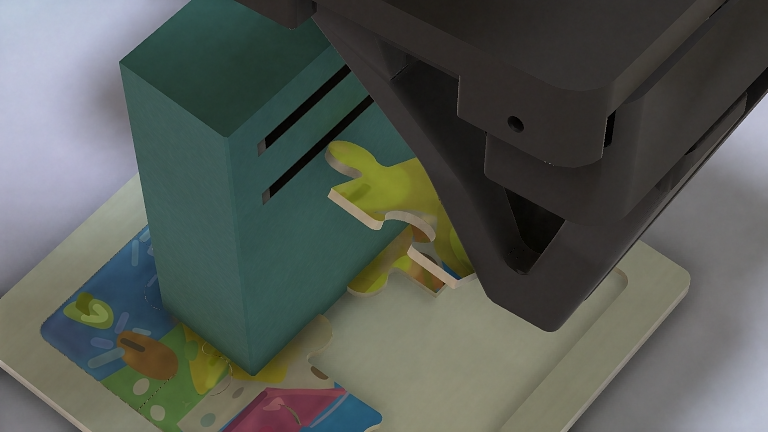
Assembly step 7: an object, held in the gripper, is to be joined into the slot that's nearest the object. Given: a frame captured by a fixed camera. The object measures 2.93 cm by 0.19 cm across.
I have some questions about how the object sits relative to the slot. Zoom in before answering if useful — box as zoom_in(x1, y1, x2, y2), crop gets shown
zoom_in(170, 40, 490, 360)
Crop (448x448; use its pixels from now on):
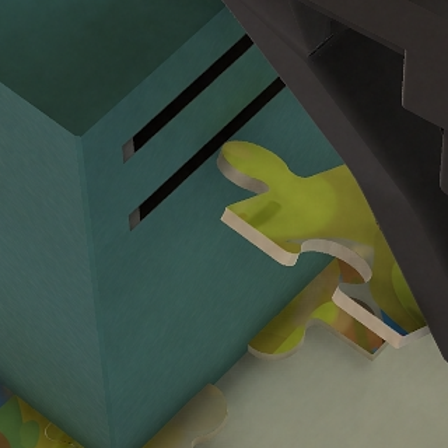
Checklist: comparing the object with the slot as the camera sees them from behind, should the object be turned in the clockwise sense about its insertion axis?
No
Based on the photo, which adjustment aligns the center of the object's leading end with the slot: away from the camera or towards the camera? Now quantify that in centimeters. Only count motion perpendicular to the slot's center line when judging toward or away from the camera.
towards, 0.06 cm
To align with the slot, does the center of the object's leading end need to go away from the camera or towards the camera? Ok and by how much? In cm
towards, 0.06 cm
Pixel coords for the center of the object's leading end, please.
[225, 147]
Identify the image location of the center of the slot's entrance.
[217, 141]
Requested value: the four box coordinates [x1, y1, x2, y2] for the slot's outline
[138, 62, 293, 221]
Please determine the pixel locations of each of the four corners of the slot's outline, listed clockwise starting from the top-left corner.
[138, 206], [293, 62], [293, 78], [140, 221]
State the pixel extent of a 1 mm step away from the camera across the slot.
3.1
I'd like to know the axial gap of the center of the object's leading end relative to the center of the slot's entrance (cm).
0.12 cm
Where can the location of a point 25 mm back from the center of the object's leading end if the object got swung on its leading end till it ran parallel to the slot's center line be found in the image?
[371, 250]
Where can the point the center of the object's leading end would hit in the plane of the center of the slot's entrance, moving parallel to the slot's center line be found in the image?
[219, 143]
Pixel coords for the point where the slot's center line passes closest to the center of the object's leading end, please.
[224, 146]
